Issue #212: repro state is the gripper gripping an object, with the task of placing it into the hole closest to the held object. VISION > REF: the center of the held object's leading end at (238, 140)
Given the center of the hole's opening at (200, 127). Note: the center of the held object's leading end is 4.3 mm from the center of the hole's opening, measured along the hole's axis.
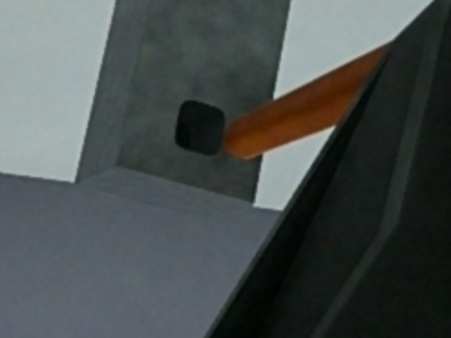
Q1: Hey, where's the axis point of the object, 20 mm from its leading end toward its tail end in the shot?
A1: (315, 106)

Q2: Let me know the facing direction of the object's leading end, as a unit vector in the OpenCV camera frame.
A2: [-0.44, 0.28, 0.85]

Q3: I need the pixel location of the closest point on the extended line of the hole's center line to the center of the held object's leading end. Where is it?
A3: (214, 121)

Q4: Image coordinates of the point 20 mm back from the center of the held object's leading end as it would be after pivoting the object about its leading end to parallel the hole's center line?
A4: (314, 110)

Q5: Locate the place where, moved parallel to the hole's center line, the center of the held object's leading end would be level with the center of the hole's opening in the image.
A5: (224, 145)

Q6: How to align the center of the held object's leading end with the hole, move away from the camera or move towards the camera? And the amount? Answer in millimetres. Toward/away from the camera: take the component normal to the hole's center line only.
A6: towards, 2 mm

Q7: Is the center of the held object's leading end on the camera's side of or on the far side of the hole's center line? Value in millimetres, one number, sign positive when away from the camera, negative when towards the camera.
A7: 2

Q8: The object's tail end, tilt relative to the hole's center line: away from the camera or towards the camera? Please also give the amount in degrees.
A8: away, 1.0°

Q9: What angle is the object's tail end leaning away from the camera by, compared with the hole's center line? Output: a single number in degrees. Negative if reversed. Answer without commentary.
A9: 1.0

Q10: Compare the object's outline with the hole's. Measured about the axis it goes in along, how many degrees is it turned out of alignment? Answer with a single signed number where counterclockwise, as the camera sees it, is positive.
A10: -14.1 degrees
